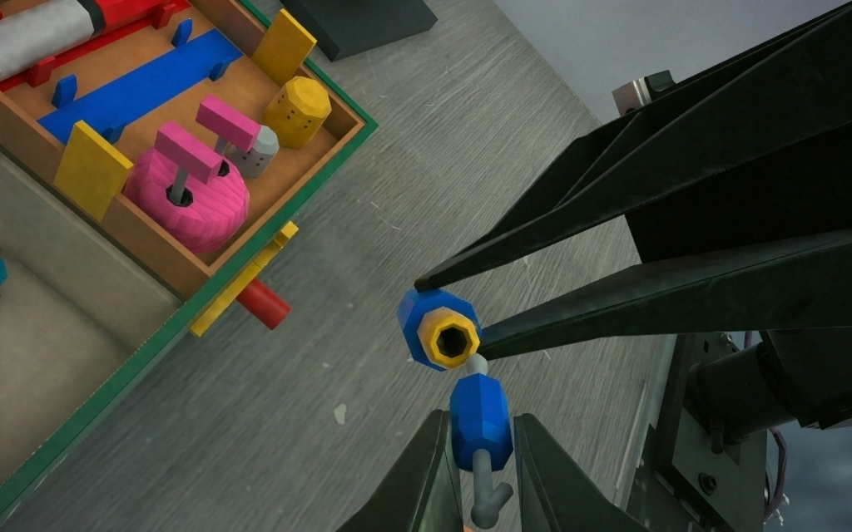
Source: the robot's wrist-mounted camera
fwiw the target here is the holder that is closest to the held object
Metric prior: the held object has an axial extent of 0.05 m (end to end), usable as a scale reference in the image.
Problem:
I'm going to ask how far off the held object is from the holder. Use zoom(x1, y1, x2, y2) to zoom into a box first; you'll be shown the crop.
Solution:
zoom(400, 300, 560, 460)
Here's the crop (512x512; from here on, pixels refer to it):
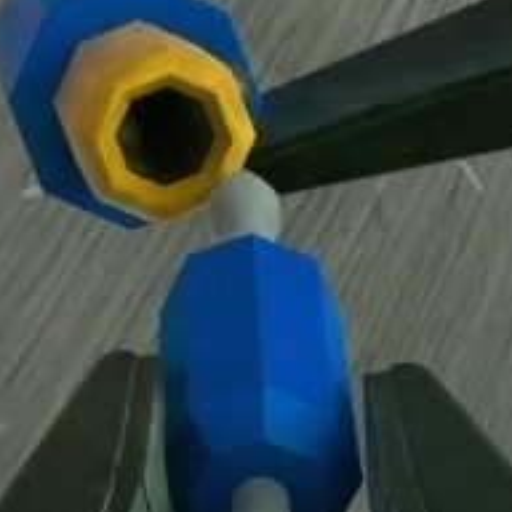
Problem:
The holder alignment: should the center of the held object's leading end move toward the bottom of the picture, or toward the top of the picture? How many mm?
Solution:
up, 3 mm
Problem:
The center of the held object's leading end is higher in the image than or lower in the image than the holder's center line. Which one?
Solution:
lower
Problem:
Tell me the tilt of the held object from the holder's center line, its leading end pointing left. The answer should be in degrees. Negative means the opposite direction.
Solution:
-7
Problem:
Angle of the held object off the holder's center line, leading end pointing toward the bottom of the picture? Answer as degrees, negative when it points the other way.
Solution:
-14
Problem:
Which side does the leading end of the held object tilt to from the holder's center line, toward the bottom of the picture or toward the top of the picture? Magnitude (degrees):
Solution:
up, 14°
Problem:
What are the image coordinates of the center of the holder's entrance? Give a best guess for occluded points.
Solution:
x=168, y=138
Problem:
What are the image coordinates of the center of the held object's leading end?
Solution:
x=241, y=180
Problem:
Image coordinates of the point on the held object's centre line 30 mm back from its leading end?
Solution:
x=256, y=442
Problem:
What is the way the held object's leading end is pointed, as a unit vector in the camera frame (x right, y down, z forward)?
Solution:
[0.05, -0.28, 0.96]
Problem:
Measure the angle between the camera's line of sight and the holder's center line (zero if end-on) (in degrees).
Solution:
12°
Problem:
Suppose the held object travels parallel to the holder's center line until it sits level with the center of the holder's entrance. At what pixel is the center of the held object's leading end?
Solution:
x=238, y=176
